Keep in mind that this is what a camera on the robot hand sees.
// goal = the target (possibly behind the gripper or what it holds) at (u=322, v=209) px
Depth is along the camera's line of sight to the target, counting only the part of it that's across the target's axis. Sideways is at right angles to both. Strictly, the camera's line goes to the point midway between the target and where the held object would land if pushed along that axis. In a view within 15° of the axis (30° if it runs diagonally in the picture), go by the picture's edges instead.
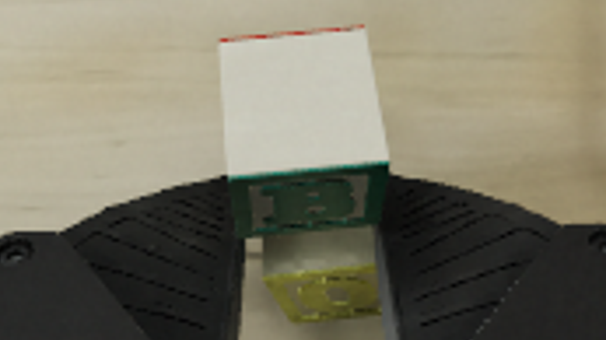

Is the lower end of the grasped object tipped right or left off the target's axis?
left
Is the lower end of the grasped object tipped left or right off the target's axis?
left
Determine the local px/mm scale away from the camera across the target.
3.9
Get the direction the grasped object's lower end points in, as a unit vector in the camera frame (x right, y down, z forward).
[0.02, 0.56, 0.83]
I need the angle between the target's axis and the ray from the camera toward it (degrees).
29
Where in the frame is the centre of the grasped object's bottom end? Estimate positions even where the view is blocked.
(300, 165)
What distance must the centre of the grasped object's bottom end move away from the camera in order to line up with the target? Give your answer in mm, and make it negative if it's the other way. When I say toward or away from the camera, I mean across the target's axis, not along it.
-0.5
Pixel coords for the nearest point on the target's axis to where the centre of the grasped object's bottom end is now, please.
(302, 167)
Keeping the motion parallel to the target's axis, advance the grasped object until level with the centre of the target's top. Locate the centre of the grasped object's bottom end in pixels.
(320, 208)
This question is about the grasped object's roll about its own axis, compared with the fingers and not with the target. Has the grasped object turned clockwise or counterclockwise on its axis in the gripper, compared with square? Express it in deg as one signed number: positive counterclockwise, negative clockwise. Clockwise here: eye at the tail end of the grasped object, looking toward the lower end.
5
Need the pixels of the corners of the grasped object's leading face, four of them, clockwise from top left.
(228, 110), (358, 98), (379, 225), (237, 239)
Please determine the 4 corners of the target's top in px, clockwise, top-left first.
(260, 161), (379, 144), (391, 264), (260, 279)
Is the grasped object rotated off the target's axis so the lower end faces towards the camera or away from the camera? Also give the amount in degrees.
9° away
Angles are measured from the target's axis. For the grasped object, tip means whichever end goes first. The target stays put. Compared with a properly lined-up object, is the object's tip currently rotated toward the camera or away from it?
The tip is rotated 9° away from the camera.
